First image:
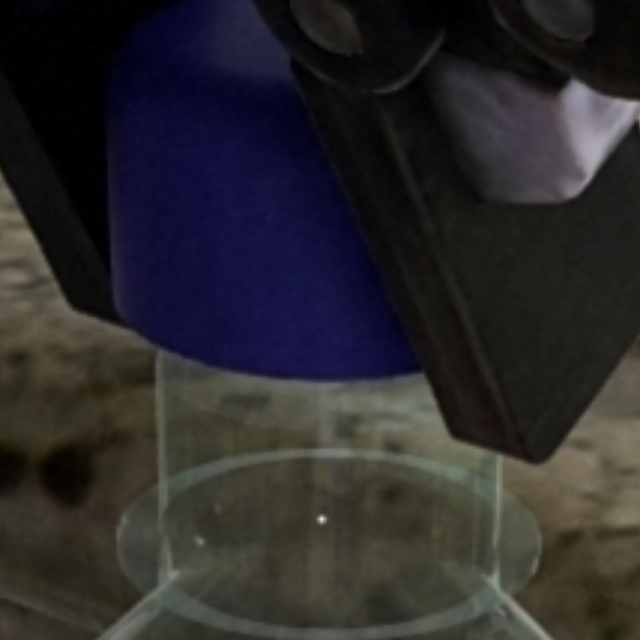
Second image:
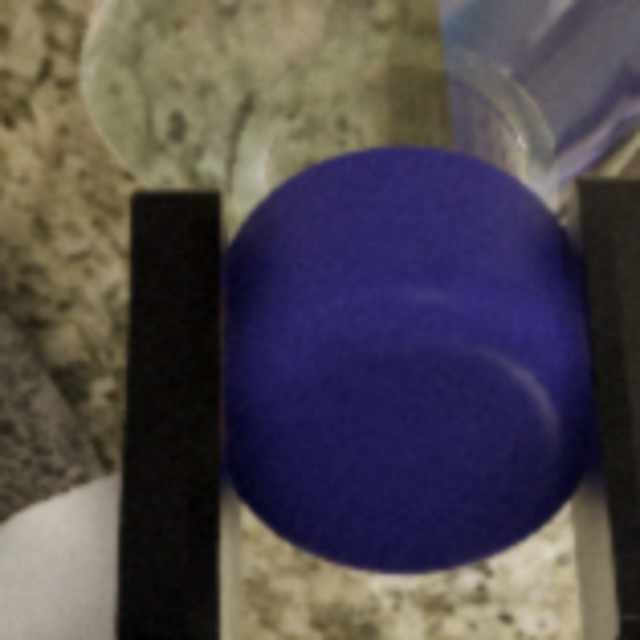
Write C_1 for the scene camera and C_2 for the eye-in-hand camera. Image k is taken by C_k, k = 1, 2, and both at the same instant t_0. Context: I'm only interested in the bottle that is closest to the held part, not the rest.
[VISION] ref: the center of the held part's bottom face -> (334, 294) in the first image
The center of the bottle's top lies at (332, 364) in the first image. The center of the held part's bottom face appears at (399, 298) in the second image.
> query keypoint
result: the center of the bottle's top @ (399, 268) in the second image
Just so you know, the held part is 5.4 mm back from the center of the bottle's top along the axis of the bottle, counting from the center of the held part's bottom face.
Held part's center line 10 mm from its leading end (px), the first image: (330, 165)
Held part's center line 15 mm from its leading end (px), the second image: (405, 412)
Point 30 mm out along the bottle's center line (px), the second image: (410, 486)
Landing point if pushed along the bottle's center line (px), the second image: (397, 265)
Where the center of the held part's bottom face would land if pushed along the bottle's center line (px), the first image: (333, 363)
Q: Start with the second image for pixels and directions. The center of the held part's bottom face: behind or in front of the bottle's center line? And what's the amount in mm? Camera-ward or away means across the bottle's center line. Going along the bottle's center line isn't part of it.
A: 0.3 mm in front
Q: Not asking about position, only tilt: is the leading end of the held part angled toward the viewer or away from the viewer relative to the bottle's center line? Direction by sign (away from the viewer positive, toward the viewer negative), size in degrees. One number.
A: -3
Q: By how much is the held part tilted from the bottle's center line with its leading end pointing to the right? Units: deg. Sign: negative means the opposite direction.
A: 0
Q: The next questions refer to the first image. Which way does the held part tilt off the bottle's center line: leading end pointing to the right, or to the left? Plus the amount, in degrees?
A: 2° right
